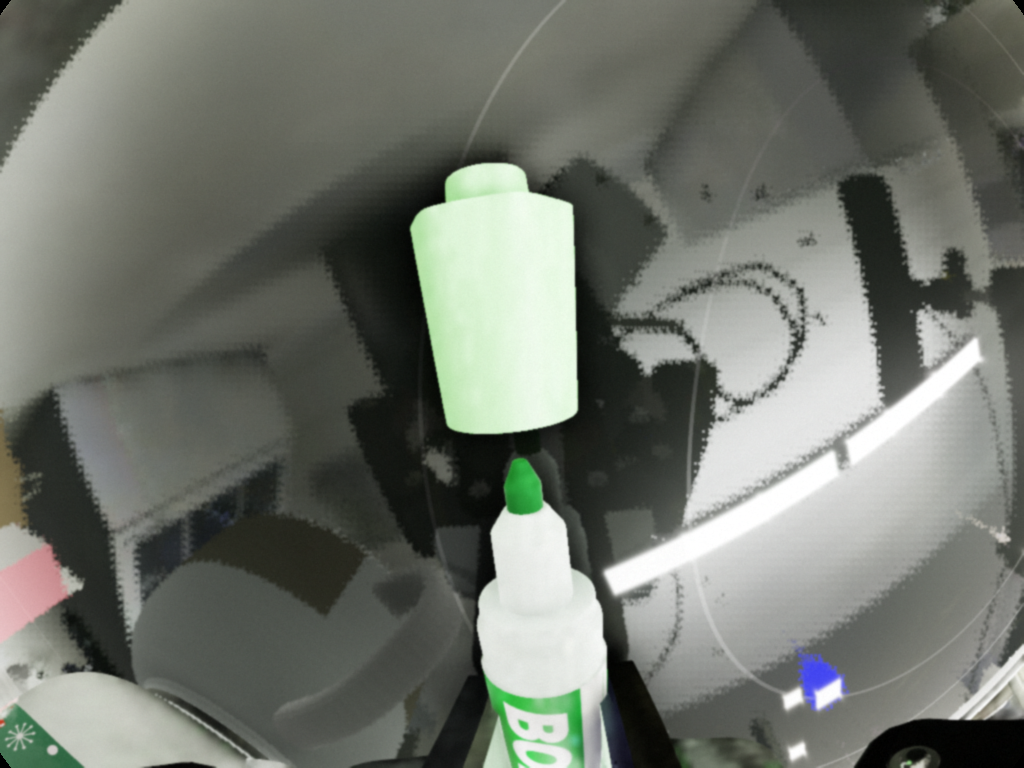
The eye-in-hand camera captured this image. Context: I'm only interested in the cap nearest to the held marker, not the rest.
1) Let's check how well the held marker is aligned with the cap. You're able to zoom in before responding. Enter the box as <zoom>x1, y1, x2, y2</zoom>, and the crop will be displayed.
<zoom>340, 280, 720, 660</zoom>
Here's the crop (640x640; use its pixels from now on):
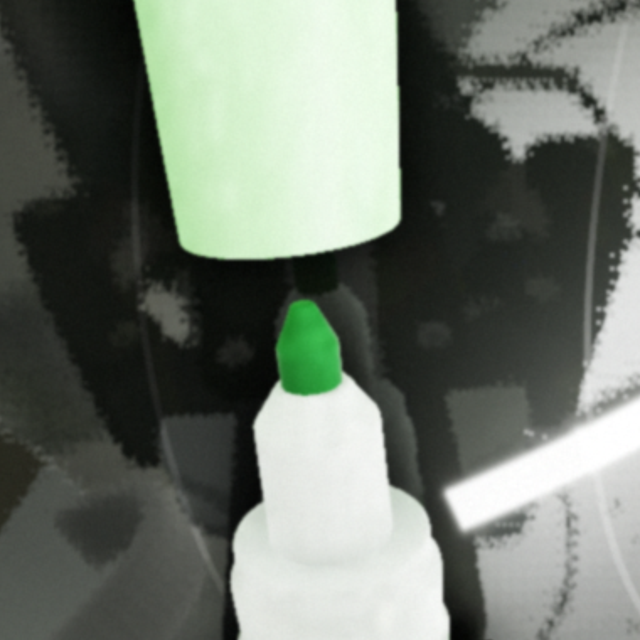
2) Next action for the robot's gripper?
It's lined up and straight, so guide it straight in.
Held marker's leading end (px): (302,302)
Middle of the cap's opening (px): (289,228)
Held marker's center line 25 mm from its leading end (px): (337,585)
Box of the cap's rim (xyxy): [190, 206, 390, 256]
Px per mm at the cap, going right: 14.5
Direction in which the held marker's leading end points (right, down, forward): [-0.12, -0.98, -0.14]
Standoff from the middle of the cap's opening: 5 mm
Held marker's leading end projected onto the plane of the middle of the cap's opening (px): (294,233)
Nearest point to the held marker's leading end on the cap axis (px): (297,296)
